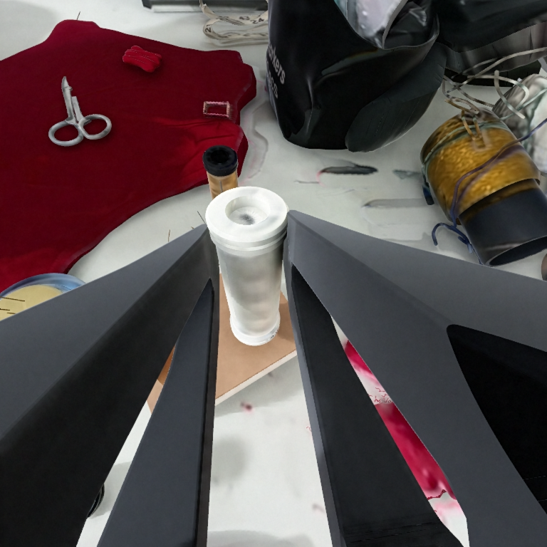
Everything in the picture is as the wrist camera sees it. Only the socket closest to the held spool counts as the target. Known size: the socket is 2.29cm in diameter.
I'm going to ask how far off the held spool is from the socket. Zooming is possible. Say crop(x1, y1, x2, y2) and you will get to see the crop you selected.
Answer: crop(160, 220, 390, 450)
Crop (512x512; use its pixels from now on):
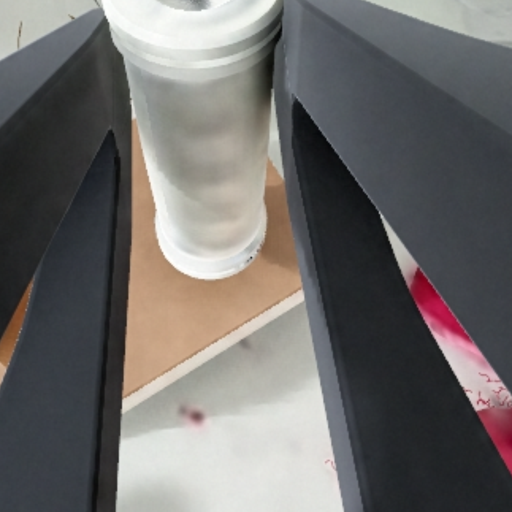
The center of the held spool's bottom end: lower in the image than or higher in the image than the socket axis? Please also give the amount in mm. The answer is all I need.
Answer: lower, 5 mm
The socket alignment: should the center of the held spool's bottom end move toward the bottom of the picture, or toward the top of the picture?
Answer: up
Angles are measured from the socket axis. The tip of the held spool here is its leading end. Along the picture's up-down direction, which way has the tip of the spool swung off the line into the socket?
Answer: Downward
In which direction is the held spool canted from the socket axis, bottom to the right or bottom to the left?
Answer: right
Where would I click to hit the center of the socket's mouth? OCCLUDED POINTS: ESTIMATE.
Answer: [211, 221]
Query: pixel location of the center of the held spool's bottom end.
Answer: [212, 229]
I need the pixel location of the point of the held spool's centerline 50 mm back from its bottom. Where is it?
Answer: [198, 26]
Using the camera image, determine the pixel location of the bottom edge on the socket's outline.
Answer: [209, 278]
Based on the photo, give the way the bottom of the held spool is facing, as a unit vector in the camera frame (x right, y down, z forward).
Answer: [-0.02, 0.61, 0.79]
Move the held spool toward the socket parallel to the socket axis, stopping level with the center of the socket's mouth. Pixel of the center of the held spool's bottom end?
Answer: [211, 246]
